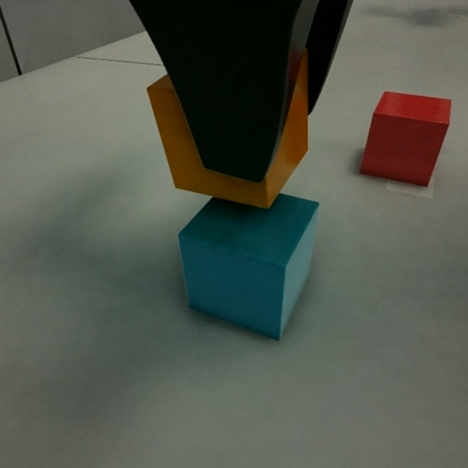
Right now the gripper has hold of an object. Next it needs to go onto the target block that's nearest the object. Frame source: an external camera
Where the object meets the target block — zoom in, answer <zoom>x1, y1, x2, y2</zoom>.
<zoom>150, 110, 400, 360</zoom>
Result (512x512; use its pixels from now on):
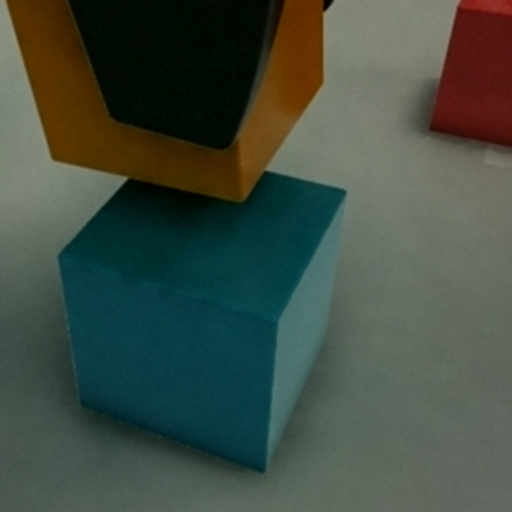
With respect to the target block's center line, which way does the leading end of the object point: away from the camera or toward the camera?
away
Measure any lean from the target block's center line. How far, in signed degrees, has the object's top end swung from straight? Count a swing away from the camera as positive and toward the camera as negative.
-4°
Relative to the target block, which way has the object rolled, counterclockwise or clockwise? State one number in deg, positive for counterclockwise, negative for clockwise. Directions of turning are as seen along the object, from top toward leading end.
-3
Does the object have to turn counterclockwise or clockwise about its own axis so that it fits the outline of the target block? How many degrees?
counterclockwise, 3 degrees
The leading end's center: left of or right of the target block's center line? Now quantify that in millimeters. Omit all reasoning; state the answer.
left, 3.6 mm
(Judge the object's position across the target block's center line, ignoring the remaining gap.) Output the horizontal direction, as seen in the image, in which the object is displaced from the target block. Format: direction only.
left
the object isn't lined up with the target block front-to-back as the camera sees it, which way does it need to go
forward, toward the camera
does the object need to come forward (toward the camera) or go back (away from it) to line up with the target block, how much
forward, 20.4 mm
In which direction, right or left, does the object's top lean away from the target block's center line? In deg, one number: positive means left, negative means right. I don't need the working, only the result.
+6
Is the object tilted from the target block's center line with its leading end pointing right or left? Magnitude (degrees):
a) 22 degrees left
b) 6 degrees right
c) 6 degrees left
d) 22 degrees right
b
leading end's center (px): [190, 122]
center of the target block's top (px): [209, 218]
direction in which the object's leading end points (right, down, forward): [0.13, 0.73, 0.67]
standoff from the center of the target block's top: 8.4 mm
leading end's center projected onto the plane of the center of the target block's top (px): [190, 159]
